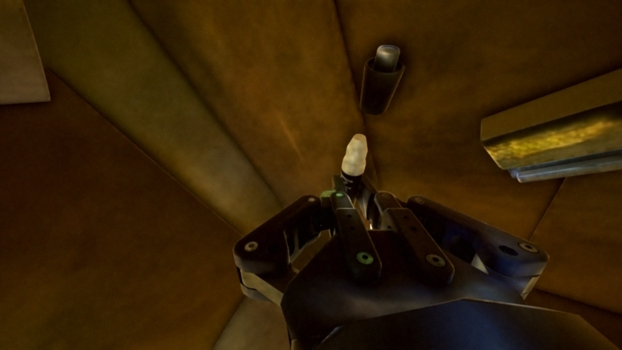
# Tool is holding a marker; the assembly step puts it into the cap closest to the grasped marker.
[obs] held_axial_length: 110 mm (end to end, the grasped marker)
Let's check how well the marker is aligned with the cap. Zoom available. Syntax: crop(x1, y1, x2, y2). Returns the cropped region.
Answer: crop(300, 60, 440, 200)
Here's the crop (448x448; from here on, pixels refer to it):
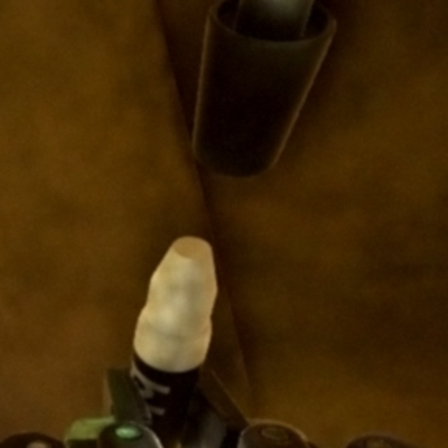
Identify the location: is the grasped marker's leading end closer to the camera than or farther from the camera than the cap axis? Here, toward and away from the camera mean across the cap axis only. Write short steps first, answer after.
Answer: Leading end at (192, 247), cap at (234, 151)
Gap along the axis ≈ 21.4 mm
Pushed straight in, it lands at (214, 157)
Its miss has a component of 10.0 px closer to the camera
Scale that way ≈ 3.19 px/mm
Offset = 10.0 / 3.19 = 3.1 mm
Final answer: Closer
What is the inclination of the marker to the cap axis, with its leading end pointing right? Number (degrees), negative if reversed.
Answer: -1
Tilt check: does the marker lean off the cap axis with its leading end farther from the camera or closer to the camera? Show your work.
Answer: Leading end at (192, 247)
50 mm back along its center line: (156, 403)
If it were straight, that would be at (157, 387)
The difference has a component of 16.9 px closer to the camera
At about 3.0 px/mm, that's 16.9 / 3.0 = 5.6 mm
Its tail end leans asin(5.6 / 50) = 6° that way, so its leading end points farther from the camera
Final answer: Farther
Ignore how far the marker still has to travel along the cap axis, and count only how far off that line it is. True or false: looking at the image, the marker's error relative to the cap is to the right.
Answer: False
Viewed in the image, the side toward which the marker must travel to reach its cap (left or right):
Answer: Right
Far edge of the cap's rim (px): (239, 129)
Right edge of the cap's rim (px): (275, 158)
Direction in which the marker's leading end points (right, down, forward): [0.01, -0.69, -0.72]
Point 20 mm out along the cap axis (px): (210, 236)
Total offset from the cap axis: 4.4 mm
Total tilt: 7 degrees
